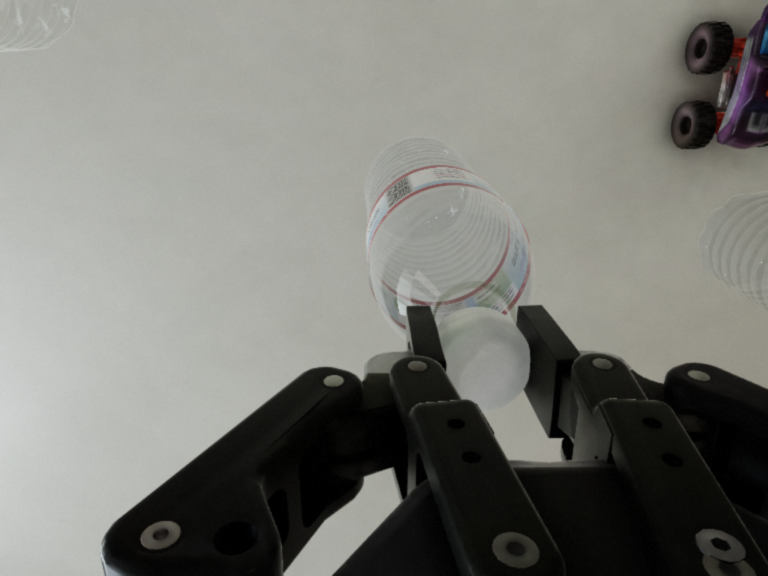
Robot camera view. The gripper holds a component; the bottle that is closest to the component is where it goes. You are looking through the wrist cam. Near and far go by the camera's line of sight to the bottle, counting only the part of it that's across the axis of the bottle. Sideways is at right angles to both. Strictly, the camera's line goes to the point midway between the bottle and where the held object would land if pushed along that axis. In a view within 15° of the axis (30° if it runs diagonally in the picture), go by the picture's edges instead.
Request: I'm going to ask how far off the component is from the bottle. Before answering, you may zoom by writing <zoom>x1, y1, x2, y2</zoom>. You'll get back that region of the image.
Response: <zoom>350, 270, 530, 450</zoom>
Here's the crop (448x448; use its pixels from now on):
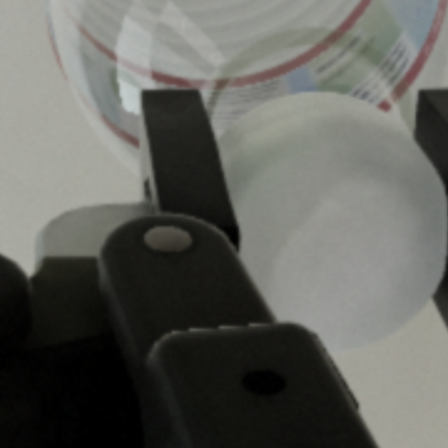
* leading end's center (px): (311, 208)
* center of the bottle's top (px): (322, 169)
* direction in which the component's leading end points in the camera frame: [-0.03, -0.22, 0.98]
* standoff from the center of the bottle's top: 4.5 mm
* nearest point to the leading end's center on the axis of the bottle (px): (330, 187)
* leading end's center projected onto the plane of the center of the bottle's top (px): (304, 189)
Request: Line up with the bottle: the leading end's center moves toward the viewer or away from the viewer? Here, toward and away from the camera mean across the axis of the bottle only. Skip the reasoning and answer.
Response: toward
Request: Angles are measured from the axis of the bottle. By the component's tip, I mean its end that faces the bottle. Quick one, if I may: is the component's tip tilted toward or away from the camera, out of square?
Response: Away
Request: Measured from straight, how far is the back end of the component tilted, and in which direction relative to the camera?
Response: 10°, toward the camera
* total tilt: 10 degrees
